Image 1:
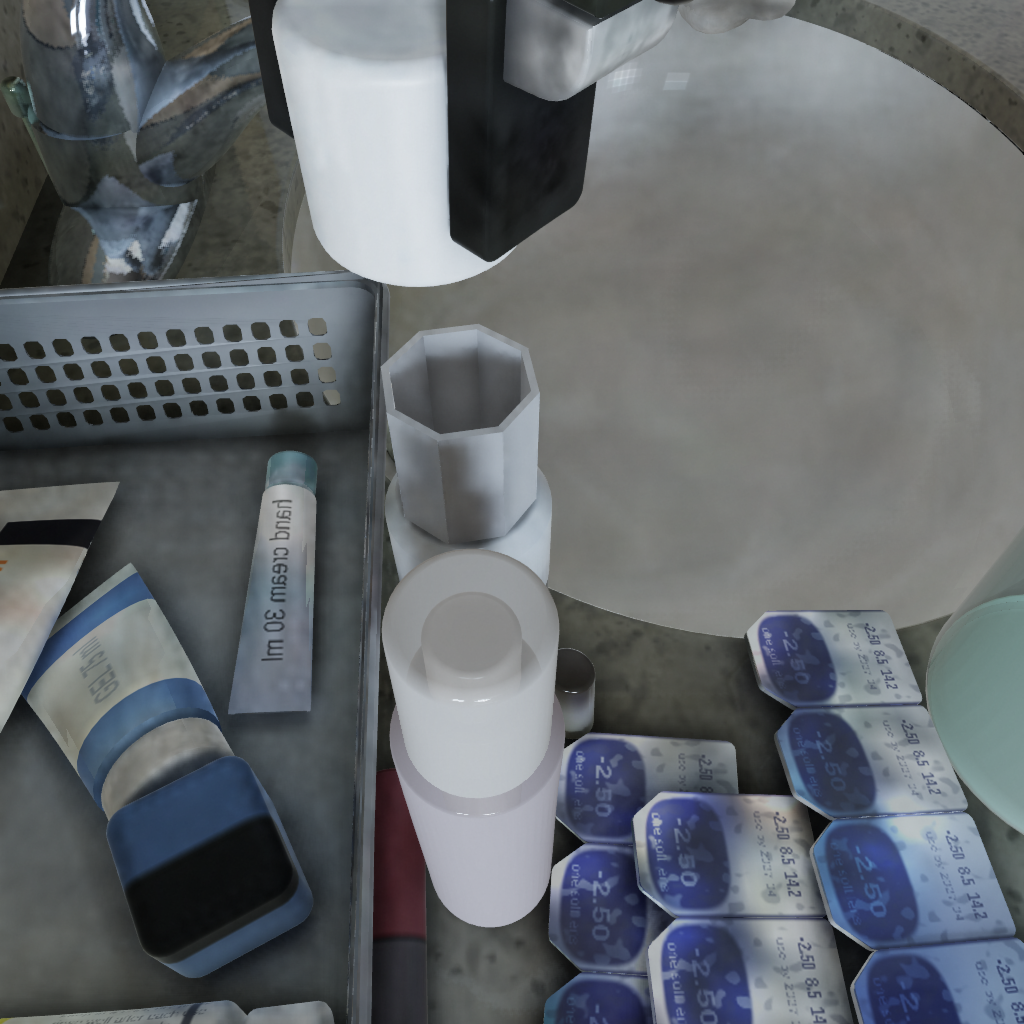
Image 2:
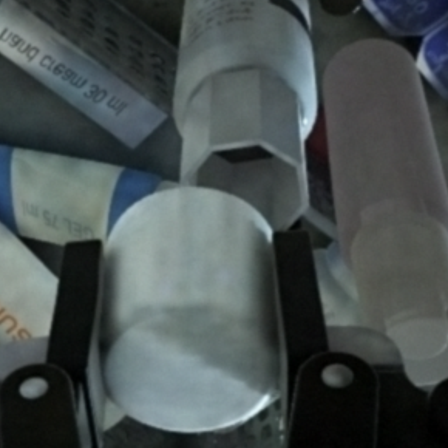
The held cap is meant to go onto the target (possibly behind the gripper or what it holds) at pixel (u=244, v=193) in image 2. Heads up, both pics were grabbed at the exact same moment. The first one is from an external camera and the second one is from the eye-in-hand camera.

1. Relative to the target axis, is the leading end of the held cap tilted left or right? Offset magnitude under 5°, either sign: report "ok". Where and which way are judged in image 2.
ok
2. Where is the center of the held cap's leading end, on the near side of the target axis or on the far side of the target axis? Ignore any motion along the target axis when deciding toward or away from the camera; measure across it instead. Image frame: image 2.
near side
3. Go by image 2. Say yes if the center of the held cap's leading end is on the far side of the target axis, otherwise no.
no
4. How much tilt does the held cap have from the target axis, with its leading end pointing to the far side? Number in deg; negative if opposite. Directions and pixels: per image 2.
-1
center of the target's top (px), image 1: (459,379)
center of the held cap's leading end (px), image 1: (422,219)
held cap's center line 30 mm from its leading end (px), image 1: (404,32)
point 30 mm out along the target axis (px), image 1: (449,239)
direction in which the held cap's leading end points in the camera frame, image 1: [0.00, 0.56, 0.83]
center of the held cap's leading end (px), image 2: (191,252)
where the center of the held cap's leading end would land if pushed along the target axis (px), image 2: (196,179)
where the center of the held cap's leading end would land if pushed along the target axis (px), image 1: (434,339)
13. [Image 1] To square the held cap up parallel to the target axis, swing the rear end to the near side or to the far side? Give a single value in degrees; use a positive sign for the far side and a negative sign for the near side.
1
